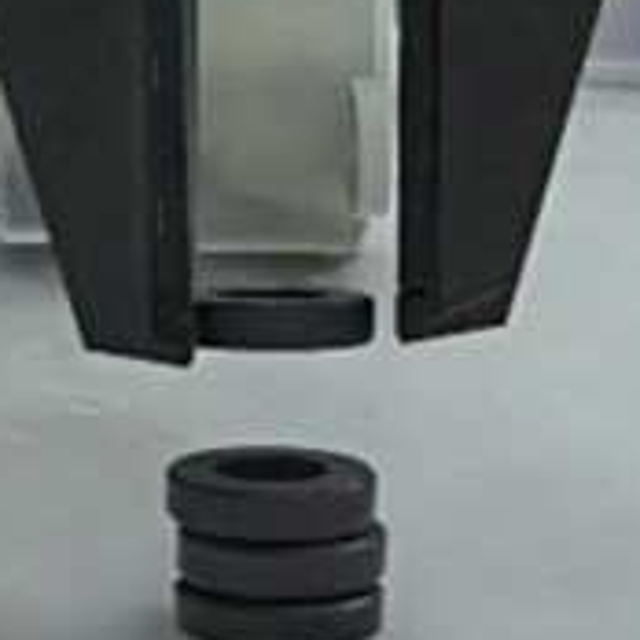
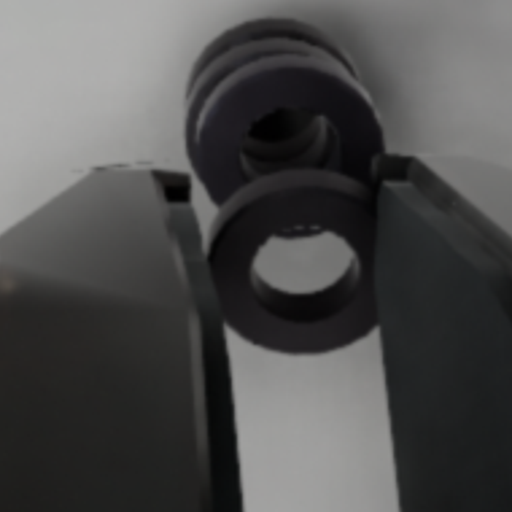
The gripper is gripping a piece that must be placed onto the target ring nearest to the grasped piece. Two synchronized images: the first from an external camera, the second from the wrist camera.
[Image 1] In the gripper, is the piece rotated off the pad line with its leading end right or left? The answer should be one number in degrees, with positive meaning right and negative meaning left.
0
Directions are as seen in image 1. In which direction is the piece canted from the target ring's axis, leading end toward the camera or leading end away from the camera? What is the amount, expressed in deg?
Toward, 5 degrees
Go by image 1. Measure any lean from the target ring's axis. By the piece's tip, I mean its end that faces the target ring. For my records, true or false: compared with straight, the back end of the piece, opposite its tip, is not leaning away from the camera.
False
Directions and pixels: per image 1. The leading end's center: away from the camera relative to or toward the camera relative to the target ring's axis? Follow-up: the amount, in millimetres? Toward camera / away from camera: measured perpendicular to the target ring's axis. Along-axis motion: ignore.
Away, 2.5 mm
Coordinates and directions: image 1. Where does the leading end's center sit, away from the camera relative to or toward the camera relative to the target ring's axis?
Away
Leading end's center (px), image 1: [269, 341]
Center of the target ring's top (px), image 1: [271, 467]
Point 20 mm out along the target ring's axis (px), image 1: [277, 17]
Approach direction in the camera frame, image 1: [-0.01, 0.97, 0.23]
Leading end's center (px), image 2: [301, 250]
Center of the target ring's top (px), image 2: [291, 156]
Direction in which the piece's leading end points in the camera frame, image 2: [0.01, -0.37, 0.93]
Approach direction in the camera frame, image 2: [0.01, -0.29, 0.96]
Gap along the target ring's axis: 5.2 mm
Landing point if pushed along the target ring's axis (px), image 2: [293, 201]
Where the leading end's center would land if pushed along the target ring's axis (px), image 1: [267, 455]
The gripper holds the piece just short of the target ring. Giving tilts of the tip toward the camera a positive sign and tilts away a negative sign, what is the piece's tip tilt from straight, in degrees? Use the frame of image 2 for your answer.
+5°
